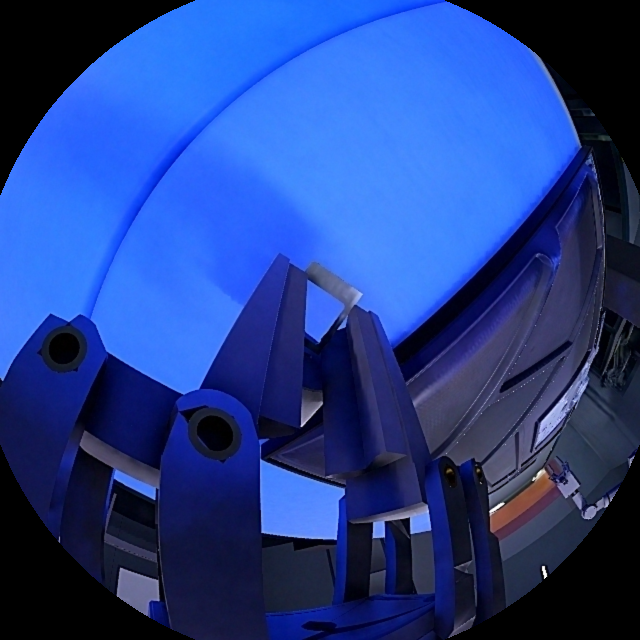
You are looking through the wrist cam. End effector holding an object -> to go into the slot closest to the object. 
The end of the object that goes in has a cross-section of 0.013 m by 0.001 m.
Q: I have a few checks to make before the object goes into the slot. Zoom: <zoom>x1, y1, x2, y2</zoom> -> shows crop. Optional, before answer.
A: <zoom>260, 230, 390, 360</zoom>
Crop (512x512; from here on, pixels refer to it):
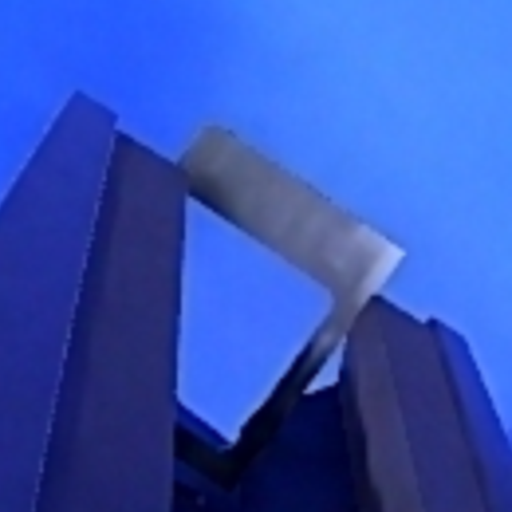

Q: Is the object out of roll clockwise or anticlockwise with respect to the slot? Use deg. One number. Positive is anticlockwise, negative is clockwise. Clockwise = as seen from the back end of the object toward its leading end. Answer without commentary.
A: -18

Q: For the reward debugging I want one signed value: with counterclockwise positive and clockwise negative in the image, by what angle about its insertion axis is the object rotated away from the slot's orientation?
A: -18°

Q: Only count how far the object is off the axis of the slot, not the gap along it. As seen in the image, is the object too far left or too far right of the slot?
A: Too far right

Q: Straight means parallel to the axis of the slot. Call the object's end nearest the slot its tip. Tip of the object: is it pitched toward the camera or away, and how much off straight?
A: Toward, 3°

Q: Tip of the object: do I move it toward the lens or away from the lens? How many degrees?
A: Away from the lens, 3°

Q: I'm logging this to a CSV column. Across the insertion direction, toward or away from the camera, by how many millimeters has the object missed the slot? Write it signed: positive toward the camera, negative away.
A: -2.6

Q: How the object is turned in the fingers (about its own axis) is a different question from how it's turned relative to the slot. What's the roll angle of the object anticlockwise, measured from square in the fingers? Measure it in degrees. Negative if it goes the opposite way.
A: -19

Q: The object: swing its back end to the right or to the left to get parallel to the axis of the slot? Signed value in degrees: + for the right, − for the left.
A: 0
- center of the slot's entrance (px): (141, 470)
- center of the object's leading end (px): (176, 455)
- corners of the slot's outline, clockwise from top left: (76, 433), (202, 493), (204, 506), (76, 446)
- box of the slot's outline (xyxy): [76, 433, 204, 506]
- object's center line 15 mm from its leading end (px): (261, 333)
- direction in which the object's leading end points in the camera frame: [-0.56, 0.80, 0.24]
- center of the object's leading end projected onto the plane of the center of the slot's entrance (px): (164, 472)
